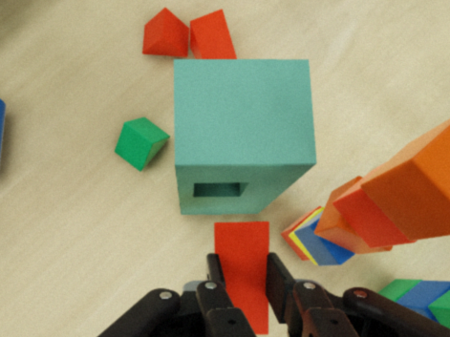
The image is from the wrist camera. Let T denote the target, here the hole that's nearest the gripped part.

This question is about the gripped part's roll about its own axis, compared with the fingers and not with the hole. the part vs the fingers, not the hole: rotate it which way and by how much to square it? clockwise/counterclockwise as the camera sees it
clockwise, 5°
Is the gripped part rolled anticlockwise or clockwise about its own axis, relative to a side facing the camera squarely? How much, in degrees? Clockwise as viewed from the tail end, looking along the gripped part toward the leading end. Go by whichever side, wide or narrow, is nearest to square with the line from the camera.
5 degrees clockwise
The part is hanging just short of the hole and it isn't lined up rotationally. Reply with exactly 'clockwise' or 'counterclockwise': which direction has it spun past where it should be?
counterclockwise
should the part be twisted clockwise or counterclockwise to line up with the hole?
clockwise
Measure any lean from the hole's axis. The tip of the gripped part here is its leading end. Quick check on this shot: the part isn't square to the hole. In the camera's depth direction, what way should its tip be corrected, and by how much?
Toward the camera, 11°
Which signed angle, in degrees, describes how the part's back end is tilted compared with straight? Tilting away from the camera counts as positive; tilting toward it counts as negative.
-11°
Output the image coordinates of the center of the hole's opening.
x=219, y=190
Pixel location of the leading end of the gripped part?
x=239, y=230
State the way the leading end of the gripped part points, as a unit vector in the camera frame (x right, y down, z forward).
[0.00, -0.95, 0.32]
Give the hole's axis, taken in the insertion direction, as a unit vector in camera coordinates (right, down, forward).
[-0.02, -0.99, 0.13]
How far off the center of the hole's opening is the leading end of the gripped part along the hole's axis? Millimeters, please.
24.8 mm
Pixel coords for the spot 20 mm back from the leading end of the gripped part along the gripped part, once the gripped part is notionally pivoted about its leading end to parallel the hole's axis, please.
x=240, y=265
